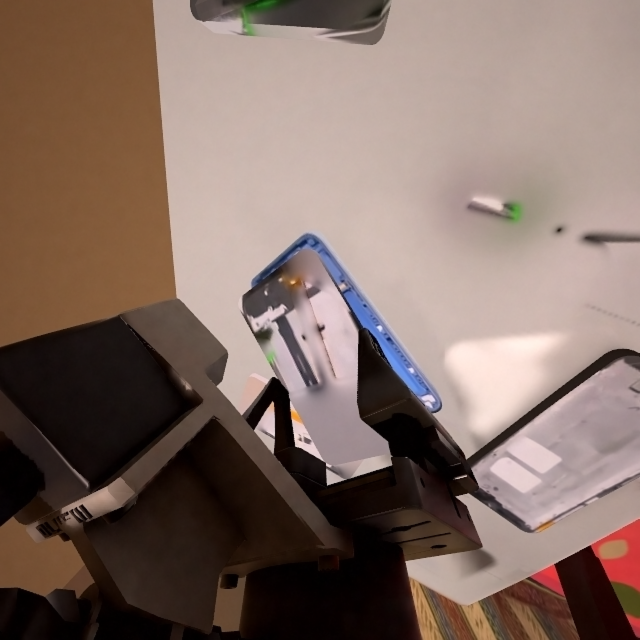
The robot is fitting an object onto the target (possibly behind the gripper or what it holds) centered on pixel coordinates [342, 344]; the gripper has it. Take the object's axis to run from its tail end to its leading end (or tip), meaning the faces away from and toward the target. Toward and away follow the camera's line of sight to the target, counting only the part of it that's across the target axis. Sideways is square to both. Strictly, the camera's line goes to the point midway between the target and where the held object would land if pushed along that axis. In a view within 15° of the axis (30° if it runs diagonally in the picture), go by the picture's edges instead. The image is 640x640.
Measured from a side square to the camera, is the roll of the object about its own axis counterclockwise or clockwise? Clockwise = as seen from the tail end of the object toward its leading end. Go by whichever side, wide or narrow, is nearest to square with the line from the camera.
Clockwise
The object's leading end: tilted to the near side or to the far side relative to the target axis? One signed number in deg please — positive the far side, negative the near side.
+14
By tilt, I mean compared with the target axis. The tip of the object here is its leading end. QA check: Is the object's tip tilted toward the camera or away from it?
The tip is tilted 14° away from the camera.
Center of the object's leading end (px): [324, 364]
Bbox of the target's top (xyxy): [246, 223, 447, 432]
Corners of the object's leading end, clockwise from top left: [236, 302], [313, 244], [428, 435], [334, 466]
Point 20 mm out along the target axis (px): [335, 357]
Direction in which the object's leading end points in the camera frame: [0.31, -0.17, 0.93]
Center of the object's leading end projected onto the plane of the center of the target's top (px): [339, 340]
